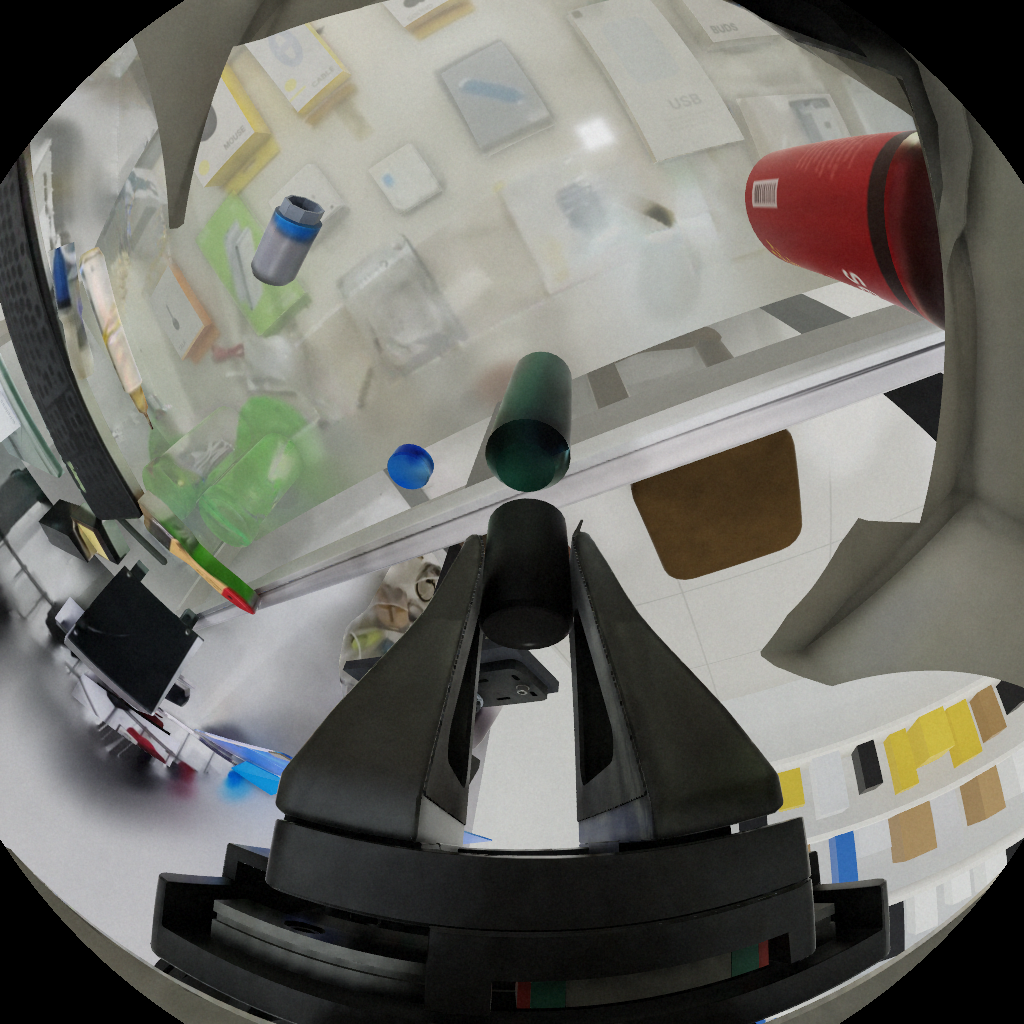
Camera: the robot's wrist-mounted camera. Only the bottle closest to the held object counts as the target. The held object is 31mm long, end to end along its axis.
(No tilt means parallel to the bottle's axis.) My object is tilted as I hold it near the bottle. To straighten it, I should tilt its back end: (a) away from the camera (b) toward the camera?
b
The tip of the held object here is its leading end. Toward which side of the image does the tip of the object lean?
Left
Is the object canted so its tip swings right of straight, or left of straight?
Left
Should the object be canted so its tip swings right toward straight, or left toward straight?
Right
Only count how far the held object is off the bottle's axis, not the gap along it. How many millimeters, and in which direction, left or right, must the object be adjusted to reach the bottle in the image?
3.4 mm, left
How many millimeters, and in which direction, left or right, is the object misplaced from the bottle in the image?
3.4 mm, right
